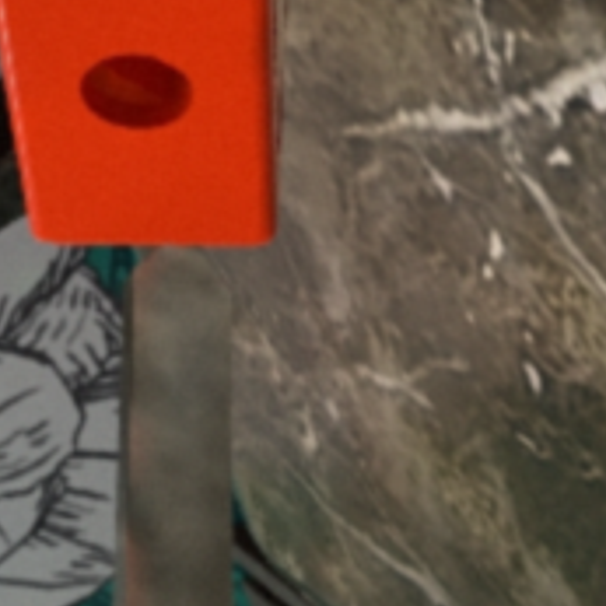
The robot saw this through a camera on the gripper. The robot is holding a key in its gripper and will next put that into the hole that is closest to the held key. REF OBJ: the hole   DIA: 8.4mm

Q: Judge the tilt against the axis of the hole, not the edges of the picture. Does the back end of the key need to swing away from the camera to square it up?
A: No

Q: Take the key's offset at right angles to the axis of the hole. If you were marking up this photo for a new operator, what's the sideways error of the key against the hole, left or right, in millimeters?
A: Right, 3.9 mm

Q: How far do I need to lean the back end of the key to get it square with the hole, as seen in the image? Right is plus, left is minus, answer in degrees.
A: -2.8°
